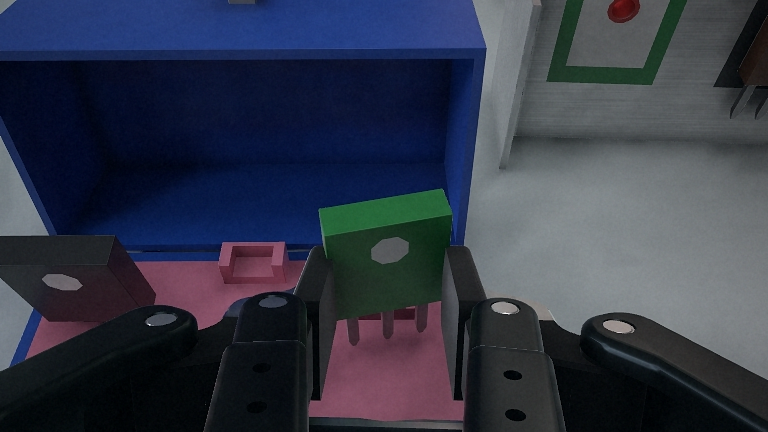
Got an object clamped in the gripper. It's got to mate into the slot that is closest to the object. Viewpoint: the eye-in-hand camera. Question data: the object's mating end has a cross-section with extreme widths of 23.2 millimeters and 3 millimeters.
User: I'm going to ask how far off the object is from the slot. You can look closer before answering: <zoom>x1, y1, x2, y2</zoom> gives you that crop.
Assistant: <zoom>260, 142, 550, 432</zoom>
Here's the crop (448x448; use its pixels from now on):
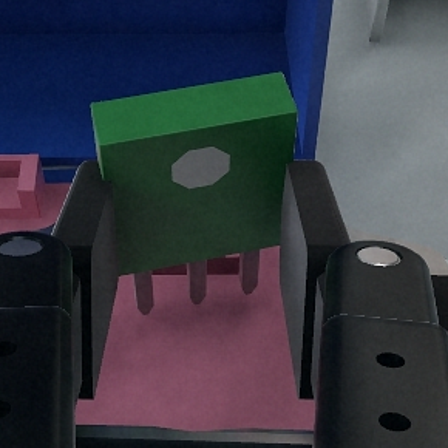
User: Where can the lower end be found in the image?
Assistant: [197, 302]
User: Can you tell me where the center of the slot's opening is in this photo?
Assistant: [196, 266]
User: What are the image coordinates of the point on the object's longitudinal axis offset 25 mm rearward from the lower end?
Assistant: [195, 223]
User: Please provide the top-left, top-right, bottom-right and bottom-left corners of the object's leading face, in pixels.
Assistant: [140, 309], [250, 287], [253, 295], [142, 317]
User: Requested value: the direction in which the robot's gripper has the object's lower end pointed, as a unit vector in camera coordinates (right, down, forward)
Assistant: [0.01, 0.69, 0.73]
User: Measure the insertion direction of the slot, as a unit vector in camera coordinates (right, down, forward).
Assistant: [0.00, 0.64, 0.77]
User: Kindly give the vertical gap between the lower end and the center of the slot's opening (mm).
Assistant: 2.7 mm
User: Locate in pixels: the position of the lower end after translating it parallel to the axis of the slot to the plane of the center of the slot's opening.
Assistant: [197, 308]
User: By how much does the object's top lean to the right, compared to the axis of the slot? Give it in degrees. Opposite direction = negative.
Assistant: -1
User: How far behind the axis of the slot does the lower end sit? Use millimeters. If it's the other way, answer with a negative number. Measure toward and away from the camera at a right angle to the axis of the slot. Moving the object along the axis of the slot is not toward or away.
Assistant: -9.5
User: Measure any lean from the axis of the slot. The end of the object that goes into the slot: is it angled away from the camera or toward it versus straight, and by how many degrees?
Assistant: Toward the camera, 3°
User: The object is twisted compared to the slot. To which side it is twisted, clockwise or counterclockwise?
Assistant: Counterclockwise
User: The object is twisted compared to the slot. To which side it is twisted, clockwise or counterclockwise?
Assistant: Counterclockwise
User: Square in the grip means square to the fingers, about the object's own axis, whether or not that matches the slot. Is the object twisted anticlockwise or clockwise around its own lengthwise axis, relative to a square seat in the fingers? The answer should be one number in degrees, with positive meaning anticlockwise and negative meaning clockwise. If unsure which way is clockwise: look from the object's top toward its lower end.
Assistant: +14
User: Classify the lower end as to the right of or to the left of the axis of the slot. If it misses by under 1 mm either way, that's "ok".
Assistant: ok
